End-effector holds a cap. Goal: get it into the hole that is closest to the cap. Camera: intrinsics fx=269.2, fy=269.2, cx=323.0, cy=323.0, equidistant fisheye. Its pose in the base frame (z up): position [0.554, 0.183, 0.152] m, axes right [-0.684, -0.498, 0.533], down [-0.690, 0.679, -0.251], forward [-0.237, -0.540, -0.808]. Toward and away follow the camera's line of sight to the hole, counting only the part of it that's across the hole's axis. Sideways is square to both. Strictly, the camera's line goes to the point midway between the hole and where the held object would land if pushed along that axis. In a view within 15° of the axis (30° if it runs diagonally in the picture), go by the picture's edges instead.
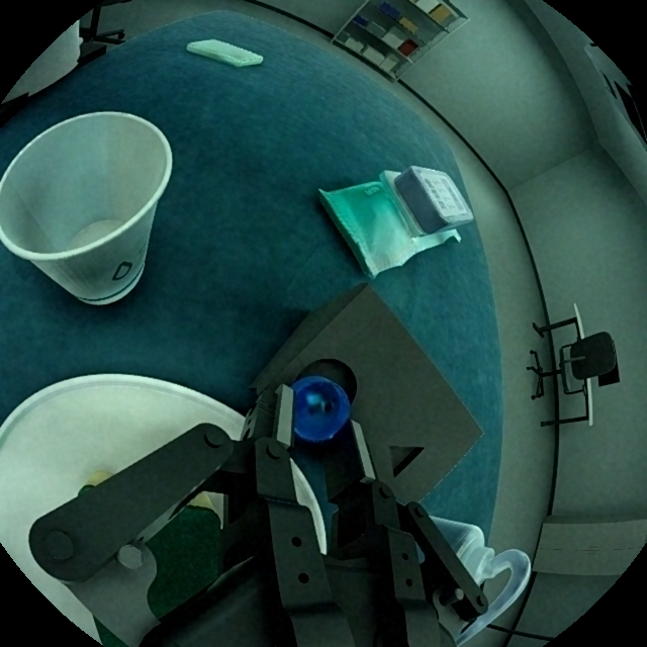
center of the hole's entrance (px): [325, 390]
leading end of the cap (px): [312, 405]
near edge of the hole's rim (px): [310, 362]
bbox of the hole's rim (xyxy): [293, 358, 356, 419]
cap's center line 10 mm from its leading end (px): [318, 411]
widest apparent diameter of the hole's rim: 65 px
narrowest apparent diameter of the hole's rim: 59 px
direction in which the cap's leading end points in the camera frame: [-0.31, 0.02, 0.95]
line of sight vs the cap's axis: 23°
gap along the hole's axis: 3.7 mm
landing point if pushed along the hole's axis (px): [311, 403]
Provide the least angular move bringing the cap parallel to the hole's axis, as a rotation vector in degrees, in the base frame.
[-9, -1, 1]
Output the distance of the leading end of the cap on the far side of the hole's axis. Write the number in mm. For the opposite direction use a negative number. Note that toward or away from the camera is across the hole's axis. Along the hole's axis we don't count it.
2.3
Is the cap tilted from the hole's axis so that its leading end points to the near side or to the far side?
far side
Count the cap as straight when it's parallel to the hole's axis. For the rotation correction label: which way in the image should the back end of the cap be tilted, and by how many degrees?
Left, 8°
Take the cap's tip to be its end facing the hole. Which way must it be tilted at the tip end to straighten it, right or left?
right
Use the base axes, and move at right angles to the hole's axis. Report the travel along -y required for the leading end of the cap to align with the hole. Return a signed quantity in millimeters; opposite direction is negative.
8.6
